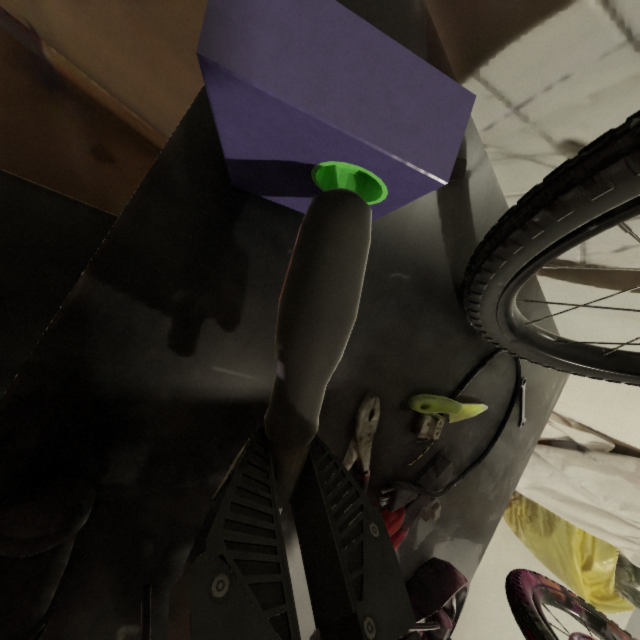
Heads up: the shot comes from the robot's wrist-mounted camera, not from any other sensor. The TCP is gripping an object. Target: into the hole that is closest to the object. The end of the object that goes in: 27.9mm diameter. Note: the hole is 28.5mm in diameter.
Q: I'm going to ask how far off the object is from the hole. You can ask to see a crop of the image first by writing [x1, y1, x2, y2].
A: [170, 110, 520, 460]
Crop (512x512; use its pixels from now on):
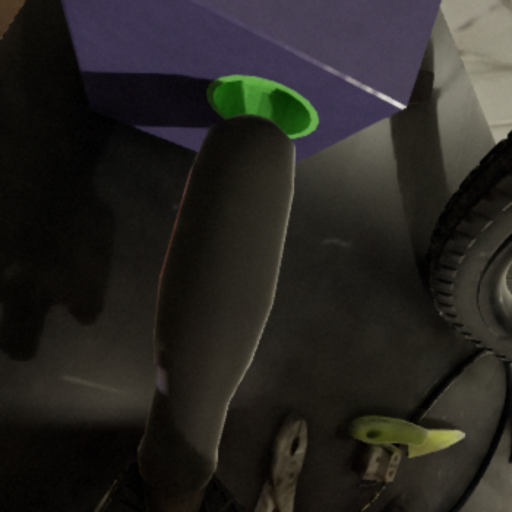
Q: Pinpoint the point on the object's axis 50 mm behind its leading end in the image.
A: (211,296)
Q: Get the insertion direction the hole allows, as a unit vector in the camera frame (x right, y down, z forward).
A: [0.28, -0.96, -0.09]
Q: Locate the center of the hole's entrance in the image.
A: (261,111)
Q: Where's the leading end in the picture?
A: (256,125)
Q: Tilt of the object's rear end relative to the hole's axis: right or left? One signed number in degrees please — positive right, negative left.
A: 1
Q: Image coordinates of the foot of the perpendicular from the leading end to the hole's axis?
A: (256,128)
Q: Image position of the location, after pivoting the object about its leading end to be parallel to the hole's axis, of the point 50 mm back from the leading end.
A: (207,295)
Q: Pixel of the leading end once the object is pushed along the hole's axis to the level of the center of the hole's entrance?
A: (262,107)
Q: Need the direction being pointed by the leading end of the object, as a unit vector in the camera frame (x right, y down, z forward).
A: [0.26, -0.96, -0.09]
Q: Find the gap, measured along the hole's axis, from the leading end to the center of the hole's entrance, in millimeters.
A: 5 mm
